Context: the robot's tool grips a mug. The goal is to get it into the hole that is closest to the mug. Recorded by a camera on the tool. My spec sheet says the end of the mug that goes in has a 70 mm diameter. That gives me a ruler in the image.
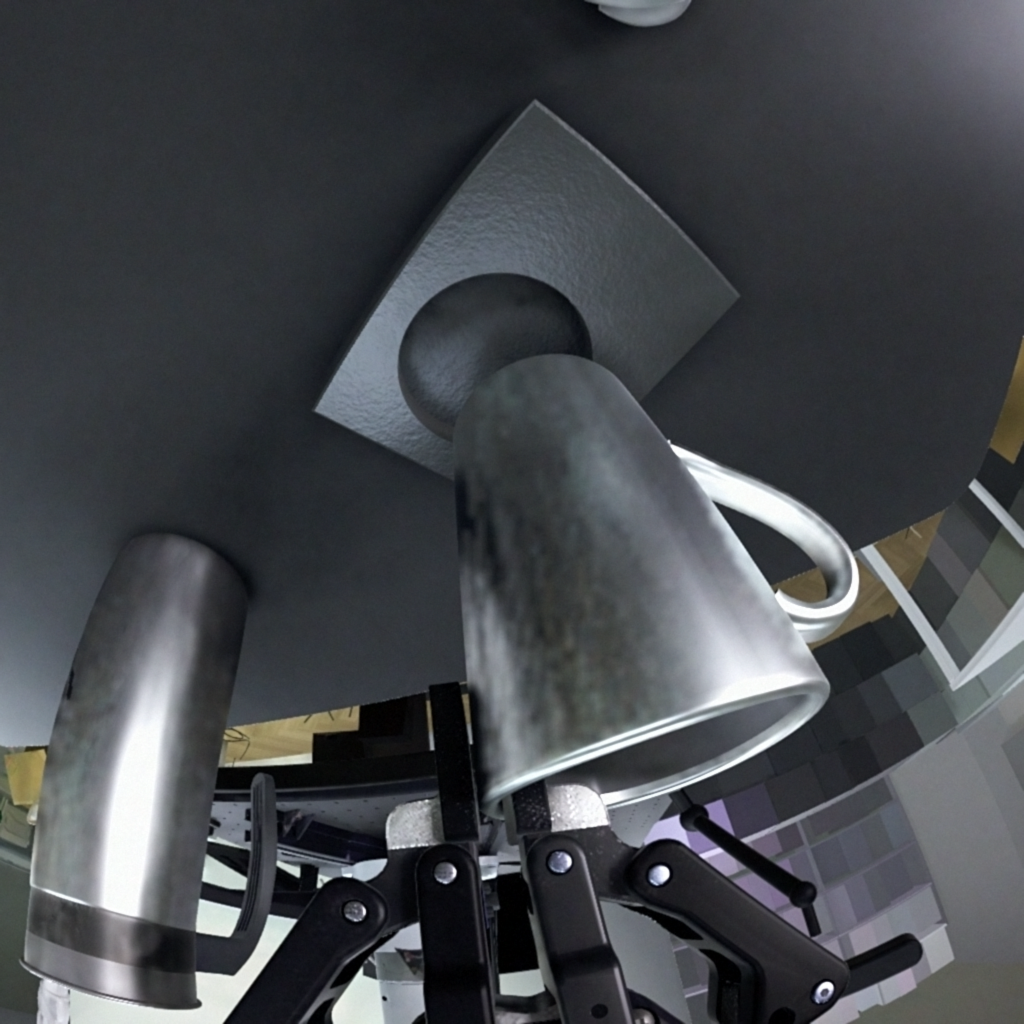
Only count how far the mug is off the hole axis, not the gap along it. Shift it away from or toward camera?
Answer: Toward
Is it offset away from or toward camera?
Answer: Away
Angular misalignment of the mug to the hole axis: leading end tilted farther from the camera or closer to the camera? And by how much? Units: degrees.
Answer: closer, 5.3 degrees
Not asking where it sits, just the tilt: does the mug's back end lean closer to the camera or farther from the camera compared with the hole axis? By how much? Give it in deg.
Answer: farther, 5.3 degrees
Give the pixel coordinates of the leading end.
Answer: (543, 431)
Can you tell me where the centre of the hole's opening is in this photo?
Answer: (497, 368)
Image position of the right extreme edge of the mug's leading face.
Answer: (627, 403)
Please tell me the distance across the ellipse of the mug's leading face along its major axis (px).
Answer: 180 px
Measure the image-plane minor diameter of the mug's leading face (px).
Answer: 138 px
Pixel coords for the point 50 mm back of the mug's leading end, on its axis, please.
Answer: (580, 531)
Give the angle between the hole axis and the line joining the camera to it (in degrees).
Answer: 26.3 degrees
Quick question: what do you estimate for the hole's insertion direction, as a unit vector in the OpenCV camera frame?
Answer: [-0.16, -0.66, 0.74]
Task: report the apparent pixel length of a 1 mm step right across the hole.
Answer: 2.8
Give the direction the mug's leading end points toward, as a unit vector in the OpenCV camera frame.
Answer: [-0.18, -0.72, 0.67]
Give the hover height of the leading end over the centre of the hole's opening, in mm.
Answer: 8 mm
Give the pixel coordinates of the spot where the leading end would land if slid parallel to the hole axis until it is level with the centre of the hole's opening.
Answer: (539, 420)
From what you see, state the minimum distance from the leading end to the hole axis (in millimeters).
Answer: 29 mm
